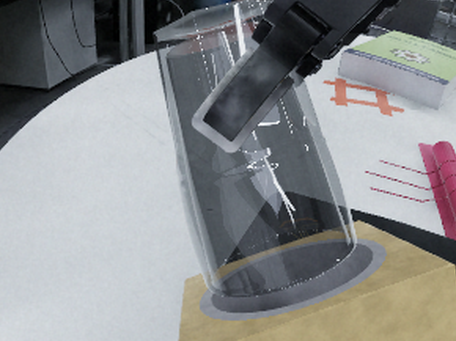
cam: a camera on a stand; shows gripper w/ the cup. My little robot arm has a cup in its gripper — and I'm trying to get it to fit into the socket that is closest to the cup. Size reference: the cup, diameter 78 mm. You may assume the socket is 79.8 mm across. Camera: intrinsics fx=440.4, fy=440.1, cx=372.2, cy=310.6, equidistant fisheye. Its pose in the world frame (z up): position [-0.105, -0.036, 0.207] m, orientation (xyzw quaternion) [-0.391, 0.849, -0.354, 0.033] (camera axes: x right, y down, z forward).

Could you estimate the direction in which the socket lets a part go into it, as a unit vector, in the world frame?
[-0.56, 0.00, -0.83]
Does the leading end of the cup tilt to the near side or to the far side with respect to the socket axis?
far side
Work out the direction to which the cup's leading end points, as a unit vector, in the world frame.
[-0.52, -0.04, -0.85]
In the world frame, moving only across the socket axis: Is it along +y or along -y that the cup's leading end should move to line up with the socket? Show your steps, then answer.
Move right ≈ 2.8 mm, along [-0.41, -0.87, 0.28]
Move to the far side ≈ -12.5 mm, along [0.72, -0.49, -0.49]
y: 2.8 × -0.87 + -12.5 × -0.49 = 3.7 mm
Final answer: +y
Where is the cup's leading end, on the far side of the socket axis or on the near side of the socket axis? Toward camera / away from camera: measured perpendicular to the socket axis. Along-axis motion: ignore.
far side
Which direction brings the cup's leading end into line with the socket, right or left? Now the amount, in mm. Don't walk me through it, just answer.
2.8 mm right
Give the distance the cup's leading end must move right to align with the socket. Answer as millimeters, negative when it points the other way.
2.8
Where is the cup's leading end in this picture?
(280, 259)
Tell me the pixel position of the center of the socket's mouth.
(290, 272)
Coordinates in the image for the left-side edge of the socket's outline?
(211, 297)
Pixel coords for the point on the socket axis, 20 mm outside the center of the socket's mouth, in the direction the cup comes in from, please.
(279, 233)
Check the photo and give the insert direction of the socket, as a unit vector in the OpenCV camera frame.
[0.21, 0.88, 0.43]
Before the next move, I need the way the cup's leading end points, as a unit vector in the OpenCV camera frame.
[0.20, 0.85, 0.49]
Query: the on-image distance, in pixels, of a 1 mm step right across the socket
2.1
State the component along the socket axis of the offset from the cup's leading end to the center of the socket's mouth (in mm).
4.3
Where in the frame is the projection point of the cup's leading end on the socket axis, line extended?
(288, 264)
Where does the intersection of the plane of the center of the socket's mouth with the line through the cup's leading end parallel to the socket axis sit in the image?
(283, 267)
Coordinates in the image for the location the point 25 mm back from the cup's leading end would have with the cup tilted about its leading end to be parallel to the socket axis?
(266, 211)
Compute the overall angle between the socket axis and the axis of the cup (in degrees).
4
